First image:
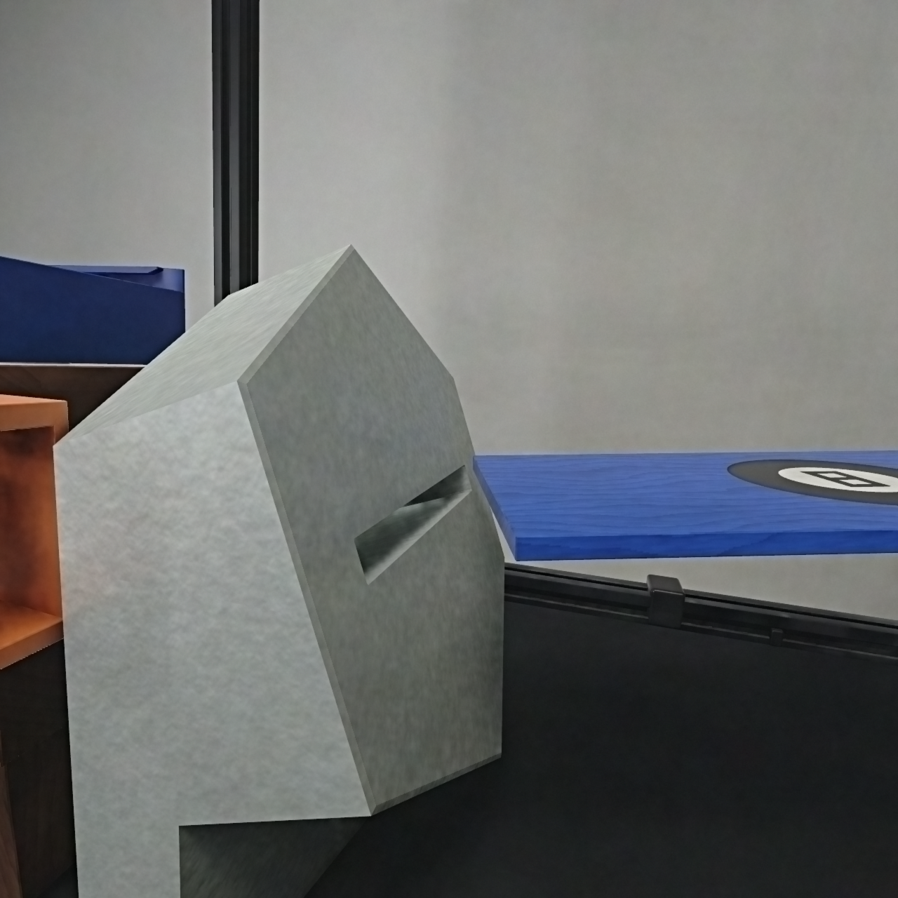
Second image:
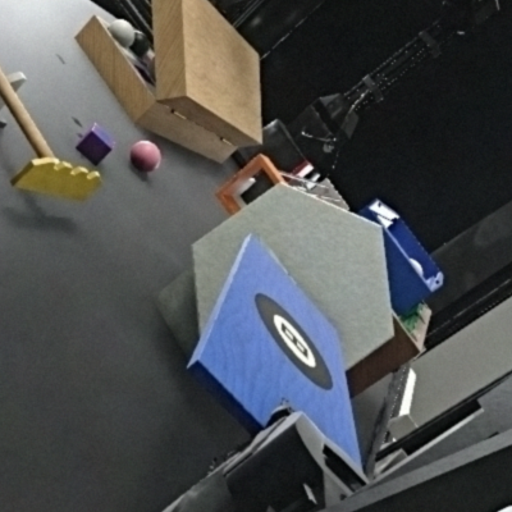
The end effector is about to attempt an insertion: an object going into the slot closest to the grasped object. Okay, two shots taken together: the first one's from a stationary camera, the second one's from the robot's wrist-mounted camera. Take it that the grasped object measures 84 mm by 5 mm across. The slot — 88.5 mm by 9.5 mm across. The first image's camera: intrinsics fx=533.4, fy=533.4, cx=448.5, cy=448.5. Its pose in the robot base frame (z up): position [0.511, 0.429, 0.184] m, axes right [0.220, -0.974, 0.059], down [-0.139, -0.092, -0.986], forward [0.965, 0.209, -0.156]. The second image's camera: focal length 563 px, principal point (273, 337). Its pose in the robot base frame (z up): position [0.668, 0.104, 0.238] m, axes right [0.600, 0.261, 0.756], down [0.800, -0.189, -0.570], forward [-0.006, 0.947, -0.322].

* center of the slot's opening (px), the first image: (430, 507)
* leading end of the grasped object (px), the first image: (487, 493)
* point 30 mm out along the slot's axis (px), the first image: (537, 482)
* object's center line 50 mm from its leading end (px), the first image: (673, 490)
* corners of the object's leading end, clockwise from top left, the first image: (472, 455), (515, 536), (515, 561), (472, 469)
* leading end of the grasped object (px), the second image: (292, 286)
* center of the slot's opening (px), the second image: (291, 290)
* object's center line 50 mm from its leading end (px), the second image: (291, 312)
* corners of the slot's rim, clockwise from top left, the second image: (246, 240), (258, 232), (337, 340), (325, 349)
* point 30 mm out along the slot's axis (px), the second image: (292, 283)
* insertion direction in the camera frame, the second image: [0.01, 0.06, 1.00]
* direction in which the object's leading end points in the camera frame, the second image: [0.04, -0.36, 0.93]
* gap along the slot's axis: 16.6 mm
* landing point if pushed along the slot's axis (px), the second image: (292, 290)
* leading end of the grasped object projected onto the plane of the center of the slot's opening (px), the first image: (430, 506)
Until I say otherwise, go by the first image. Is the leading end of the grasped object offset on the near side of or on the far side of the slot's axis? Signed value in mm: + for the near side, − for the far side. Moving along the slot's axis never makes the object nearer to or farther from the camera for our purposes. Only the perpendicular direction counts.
-0.2
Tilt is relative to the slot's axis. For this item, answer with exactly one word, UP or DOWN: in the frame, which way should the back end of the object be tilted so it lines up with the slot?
UP
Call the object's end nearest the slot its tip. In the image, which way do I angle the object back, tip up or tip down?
Tip down
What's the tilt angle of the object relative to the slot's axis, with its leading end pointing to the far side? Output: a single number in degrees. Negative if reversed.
-21
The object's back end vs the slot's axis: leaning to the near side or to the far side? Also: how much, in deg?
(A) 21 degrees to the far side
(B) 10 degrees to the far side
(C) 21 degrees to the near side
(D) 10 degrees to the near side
A
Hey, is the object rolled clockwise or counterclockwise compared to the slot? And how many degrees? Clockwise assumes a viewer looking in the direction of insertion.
counterclockwise, 4 degrees
